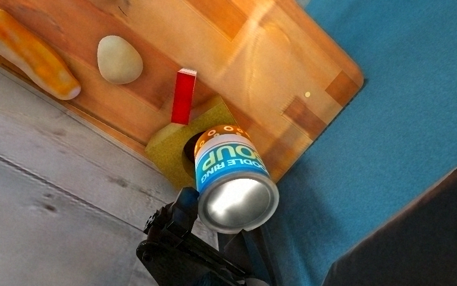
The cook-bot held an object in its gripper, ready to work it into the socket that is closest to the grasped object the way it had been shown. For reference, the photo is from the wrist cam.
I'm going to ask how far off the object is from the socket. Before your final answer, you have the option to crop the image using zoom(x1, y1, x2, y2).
zoom(140, 50, 320, 230)
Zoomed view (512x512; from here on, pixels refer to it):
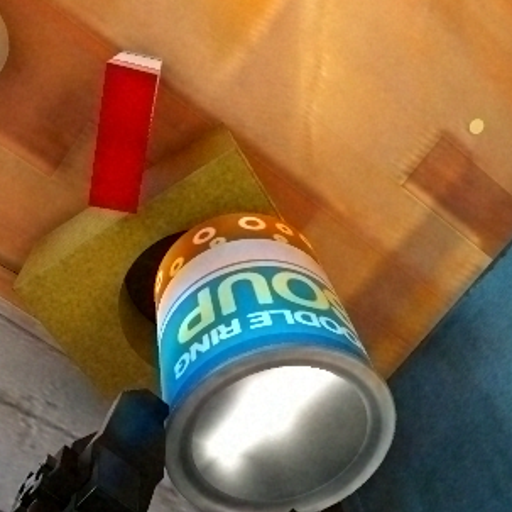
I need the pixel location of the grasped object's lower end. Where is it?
(239, 288)
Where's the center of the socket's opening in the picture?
(202, 307)
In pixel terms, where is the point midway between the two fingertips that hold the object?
(198, 486)
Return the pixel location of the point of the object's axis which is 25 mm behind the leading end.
(249, 326)
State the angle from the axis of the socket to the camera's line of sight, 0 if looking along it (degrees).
25.0
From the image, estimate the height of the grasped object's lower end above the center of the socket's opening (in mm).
8
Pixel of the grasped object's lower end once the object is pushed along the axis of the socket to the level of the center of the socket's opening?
(236, 280)
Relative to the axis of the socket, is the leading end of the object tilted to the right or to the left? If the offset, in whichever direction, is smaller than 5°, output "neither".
neither
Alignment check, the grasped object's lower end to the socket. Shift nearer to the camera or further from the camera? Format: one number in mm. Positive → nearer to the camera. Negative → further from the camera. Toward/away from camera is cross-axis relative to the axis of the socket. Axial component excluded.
-8
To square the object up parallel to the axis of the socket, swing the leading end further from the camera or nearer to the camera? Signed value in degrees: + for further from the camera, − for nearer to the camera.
8.9
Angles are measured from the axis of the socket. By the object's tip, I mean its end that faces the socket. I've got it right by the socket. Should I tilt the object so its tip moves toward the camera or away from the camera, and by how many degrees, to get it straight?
Tip away from the camera, 8.9°
